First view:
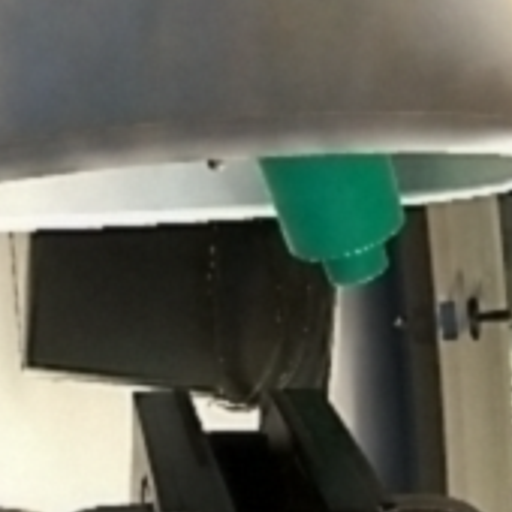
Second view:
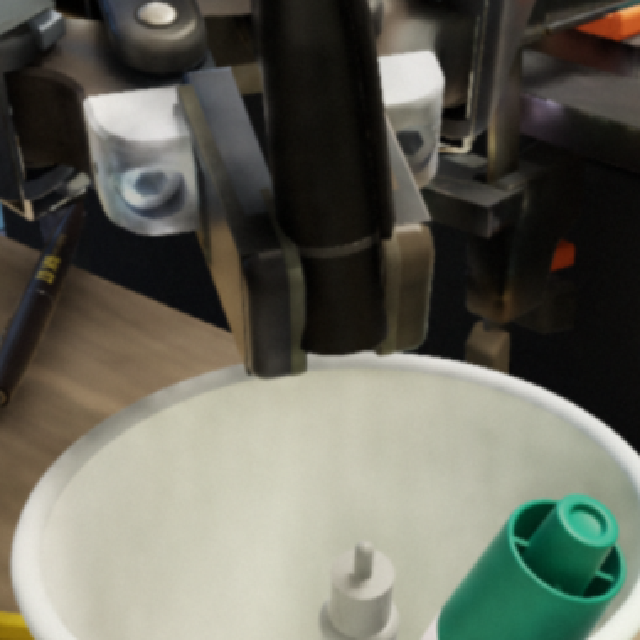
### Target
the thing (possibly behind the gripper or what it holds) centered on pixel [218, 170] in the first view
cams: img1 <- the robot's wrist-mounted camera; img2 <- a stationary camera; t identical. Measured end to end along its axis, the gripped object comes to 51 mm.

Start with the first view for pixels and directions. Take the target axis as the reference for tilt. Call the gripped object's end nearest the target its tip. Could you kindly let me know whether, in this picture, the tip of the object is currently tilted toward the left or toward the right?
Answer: The tip is tilted toward the right.
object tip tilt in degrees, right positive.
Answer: 3
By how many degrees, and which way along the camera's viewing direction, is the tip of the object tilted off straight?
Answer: 4° away from the camera
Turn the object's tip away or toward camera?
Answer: toward
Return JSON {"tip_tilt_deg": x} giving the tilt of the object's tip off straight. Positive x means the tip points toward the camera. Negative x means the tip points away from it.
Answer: {"tip_tilt_deg": -4}
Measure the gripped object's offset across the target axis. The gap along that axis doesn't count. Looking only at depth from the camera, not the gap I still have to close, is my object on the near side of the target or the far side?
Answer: It's on the near side.
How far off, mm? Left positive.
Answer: 2.1 mm
